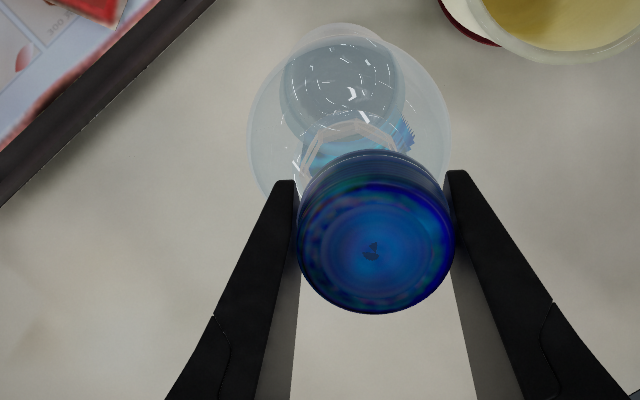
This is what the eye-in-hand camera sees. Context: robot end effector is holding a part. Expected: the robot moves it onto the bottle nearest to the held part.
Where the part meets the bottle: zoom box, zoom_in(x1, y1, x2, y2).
zoom_in(270, 70, 500, 300)
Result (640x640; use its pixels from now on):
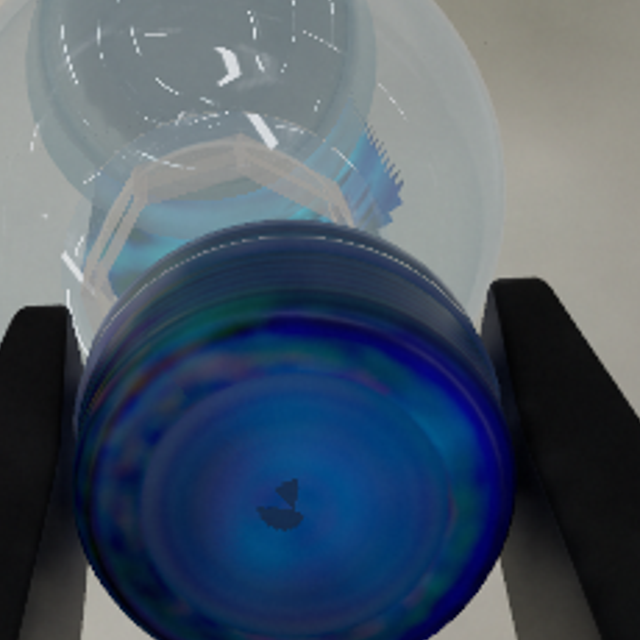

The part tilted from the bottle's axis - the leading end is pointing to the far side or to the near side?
near side

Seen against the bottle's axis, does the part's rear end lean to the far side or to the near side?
far side

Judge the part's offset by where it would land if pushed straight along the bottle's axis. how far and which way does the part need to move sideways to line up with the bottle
3.1 mm left

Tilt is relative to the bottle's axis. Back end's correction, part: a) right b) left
a

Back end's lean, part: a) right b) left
b

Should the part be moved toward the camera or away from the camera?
toward the camera

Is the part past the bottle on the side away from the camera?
Yes

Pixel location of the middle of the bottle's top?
(230, 306)

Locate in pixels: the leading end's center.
(283, 407)

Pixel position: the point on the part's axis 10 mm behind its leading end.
(289, 470)

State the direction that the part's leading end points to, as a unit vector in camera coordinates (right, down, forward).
[0.04, -0.44, 0.90]

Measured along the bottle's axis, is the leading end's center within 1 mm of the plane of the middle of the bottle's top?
no

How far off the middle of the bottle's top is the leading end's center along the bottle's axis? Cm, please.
2.06 cm

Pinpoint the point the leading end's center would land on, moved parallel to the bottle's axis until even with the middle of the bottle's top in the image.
(267, 325)
